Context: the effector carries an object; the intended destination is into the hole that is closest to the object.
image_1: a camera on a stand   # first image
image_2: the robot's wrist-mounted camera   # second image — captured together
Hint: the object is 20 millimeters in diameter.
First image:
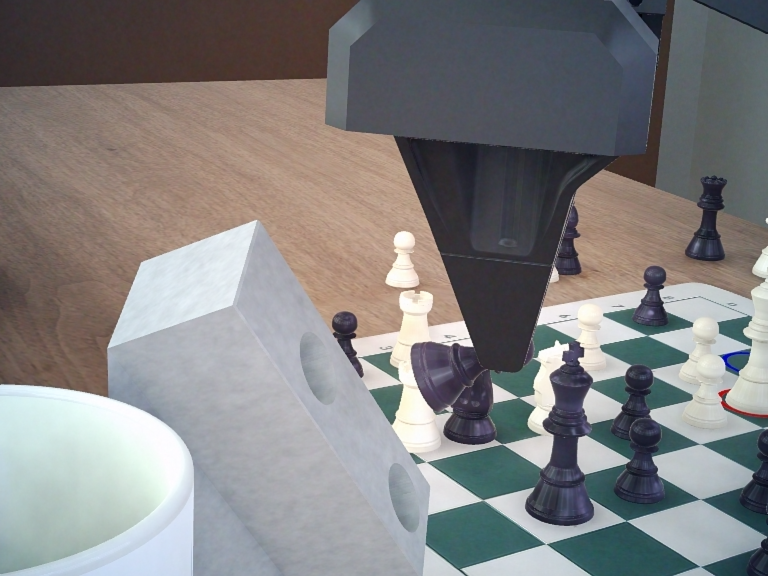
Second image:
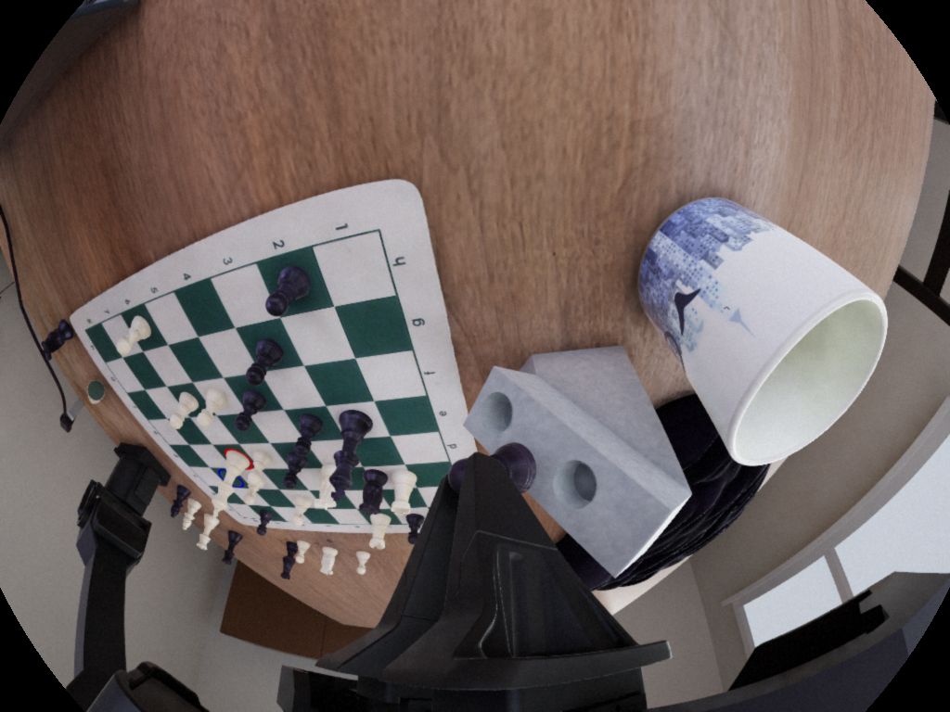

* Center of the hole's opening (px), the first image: (318, 368)
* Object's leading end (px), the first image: (426, 377)
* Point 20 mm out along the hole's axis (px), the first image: (383, 347)
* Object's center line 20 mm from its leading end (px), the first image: (493, 353)
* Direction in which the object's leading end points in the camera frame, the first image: [-0.88, 0.35, 0.33]
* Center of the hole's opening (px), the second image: (574, 484)
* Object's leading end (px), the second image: (514, 468)
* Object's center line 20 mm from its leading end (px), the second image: (478, 474)
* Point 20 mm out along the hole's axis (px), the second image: (548, 490)
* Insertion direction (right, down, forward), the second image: [0.70, 0.17, 0.69]
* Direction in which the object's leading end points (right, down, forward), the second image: [0.69, 0.12, 0.71]
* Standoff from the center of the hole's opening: 26.5 mm
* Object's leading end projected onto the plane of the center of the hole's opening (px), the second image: (552, 464)
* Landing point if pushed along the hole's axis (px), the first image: (341, 403)

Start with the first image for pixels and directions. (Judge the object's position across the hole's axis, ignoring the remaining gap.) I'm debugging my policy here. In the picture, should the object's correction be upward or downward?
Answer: Upward

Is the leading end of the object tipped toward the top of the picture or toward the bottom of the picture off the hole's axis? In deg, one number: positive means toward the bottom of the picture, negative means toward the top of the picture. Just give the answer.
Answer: 3

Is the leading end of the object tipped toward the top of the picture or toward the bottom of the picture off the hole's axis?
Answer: Down

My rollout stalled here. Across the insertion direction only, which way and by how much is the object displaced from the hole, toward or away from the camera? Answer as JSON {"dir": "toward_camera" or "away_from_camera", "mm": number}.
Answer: {"dir": "away_from_camera", "mm": 8.0}

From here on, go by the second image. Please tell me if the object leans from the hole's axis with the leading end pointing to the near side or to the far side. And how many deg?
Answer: 0°

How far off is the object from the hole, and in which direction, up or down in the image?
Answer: 10.5 mm up
